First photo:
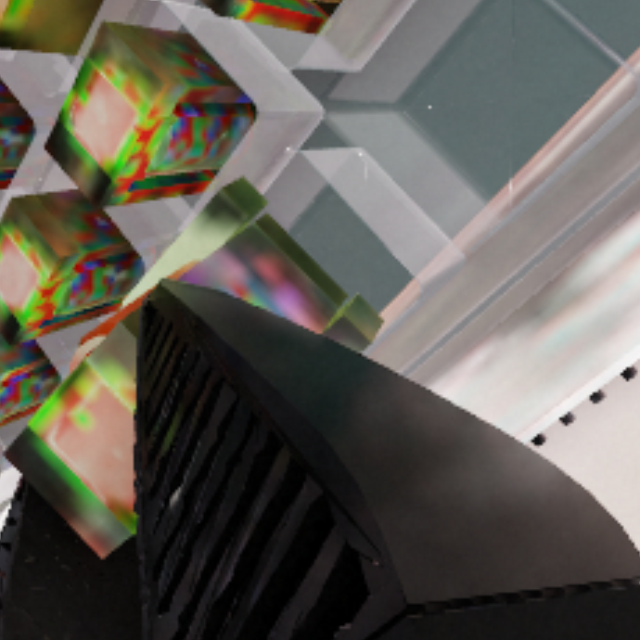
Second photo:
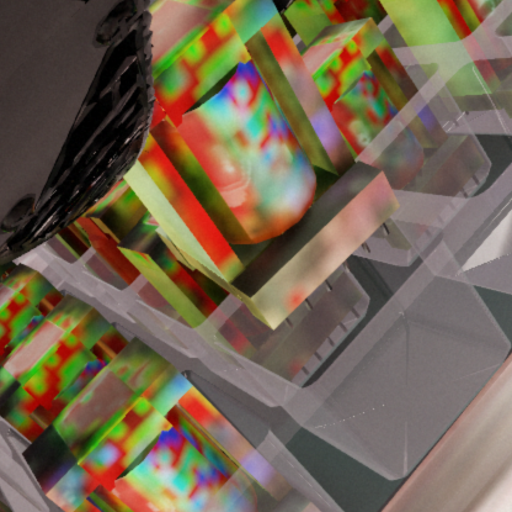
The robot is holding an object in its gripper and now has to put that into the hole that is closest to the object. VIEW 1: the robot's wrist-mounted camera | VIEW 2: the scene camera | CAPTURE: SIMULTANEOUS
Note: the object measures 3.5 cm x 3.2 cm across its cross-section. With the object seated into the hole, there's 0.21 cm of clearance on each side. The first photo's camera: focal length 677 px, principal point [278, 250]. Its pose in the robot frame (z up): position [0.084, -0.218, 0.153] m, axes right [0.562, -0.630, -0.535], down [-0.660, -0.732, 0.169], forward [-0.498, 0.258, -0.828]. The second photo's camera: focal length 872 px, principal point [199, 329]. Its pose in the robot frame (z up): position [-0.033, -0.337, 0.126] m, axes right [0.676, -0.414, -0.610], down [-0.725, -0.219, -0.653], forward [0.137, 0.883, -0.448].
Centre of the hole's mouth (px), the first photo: [294, 281]
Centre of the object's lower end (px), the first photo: [268, 291]
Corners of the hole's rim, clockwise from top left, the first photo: [288, 139], [429, 292], [300, 413], [187, 271]
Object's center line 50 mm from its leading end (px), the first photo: [119, 441]
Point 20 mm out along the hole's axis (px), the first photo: [237, 304]
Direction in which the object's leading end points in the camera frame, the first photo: [0.36, -0.33, 0.87]
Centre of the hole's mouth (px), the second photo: [319, 290]
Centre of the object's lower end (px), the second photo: [291, 251]
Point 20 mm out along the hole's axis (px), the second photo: [262, 219]
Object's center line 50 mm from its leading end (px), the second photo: [160, 47]
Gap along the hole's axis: 10.6 mm
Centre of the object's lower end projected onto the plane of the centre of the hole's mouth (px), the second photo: [321, 288]
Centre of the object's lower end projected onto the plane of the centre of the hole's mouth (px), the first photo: [296, 280]
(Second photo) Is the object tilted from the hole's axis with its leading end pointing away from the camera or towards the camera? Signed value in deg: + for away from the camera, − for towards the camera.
13
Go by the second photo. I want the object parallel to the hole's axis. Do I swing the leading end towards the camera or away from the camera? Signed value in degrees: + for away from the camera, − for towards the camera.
-13
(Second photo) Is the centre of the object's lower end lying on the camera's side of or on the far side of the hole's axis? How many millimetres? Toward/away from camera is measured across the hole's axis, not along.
0.0 mm
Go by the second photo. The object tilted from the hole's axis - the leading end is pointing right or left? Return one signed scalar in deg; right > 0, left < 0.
-5
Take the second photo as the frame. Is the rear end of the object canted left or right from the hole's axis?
Right
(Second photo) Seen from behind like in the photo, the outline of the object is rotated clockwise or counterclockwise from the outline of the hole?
clockwise
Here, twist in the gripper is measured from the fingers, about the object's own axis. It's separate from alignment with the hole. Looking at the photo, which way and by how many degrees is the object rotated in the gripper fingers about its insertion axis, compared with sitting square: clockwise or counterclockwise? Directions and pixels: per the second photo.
clockwise, 5°
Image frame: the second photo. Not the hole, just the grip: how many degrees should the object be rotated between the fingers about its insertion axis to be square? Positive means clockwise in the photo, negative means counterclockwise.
-5°
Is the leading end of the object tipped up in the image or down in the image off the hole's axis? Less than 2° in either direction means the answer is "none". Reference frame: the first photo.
Up
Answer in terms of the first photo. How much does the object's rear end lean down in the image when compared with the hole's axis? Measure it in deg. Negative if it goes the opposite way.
12
